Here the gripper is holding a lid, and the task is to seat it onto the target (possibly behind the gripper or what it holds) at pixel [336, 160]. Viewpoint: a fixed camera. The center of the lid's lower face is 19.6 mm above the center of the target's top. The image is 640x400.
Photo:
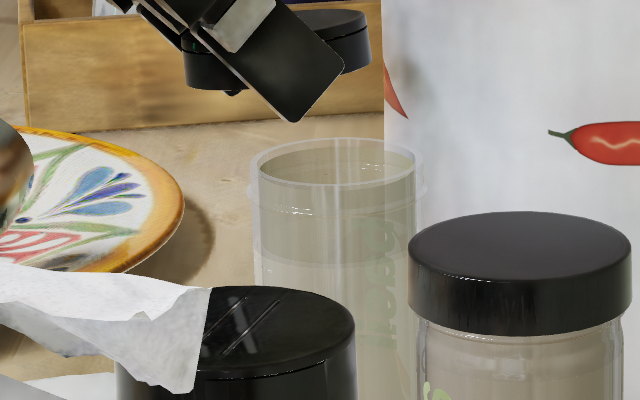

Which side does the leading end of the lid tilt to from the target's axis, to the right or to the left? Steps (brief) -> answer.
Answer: Leading end at x=279, y=71
10 mm back along its center line: x=274, y=35
If it were straight, that would be at x=277, y=35
The difference has a component of 3.2 px to the left
At about 3.7 px/mm, that's 3.2 / 3.7 = 0.9 mm
Its top leans asin(0.9 / 10) = 5° that way, so its leading end points to the right
Answer: right
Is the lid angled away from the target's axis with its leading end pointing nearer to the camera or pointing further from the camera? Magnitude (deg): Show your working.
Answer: Leading end at x=279, y=71
10 mm back along its center line: x=274, y=35
If it were straight, that would be at x=277, y=35
The difference has a component of 0.8 px further from the camera
At about 0.84 px/mm, that's 0.8 / 0.84 = 1.0 mm
Its top leans asin(1.0 / 10) = 6° that way, so its leading end points nearer to the camera
Answer: 6 degrees nearer
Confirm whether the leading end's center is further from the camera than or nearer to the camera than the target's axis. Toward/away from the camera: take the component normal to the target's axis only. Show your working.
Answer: Leading end at x=279, y=71, target at x=336, y=160
Gap along the axis ≈ 19.6 mm
Pushed straight on, it lands at x=281, y=141
Its miss has a component of 21.7 px further from the camera
Scale that way ≈ 1.02 px/mm
Offset = 21.7 / 1.02 = 21.3 mm
Answer: further
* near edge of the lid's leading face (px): x=277, y=87
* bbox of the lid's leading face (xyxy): [185, 53, 371, 90]
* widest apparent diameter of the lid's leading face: 187 px
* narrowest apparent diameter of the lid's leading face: 28 px
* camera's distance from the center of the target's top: 60.1 cm
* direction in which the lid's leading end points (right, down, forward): [0.12, 0.97, 0.21]
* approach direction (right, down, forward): [0.03, 0.95, 0.30]
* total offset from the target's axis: 25.7 mm
